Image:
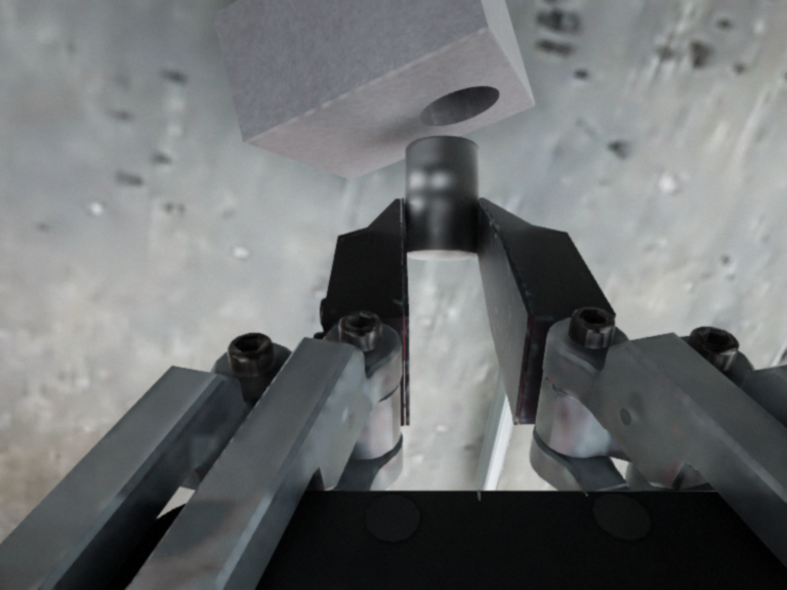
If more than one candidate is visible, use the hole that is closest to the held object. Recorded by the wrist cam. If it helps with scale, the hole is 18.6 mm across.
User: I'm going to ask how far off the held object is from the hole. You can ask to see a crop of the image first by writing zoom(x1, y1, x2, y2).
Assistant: zoom(270, 0, 540, 270)
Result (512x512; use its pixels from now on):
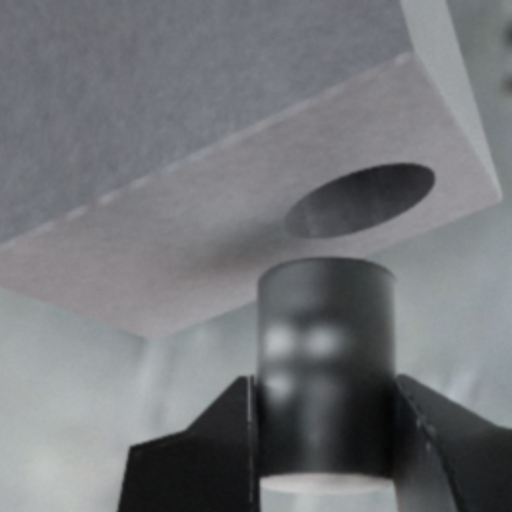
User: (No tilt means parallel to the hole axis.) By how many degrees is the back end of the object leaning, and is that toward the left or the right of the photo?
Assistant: 15°, toward the left.
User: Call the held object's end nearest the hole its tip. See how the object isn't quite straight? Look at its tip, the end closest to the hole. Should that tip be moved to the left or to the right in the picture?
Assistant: Left
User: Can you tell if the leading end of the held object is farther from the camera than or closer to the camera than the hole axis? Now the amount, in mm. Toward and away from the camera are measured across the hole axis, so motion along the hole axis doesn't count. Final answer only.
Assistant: farther, 1.5 mm
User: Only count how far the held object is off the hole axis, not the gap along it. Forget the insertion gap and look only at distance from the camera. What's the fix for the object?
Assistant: Move it toward the camera.
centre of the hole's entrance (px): [358, 203]
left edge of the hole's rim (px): [284, 228]
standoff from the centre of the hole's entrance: 7.2 mm
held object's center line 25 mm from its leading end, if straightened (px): [380, 476]
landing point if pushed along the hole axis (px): [311, 223]
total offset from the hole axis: 6.2 mm
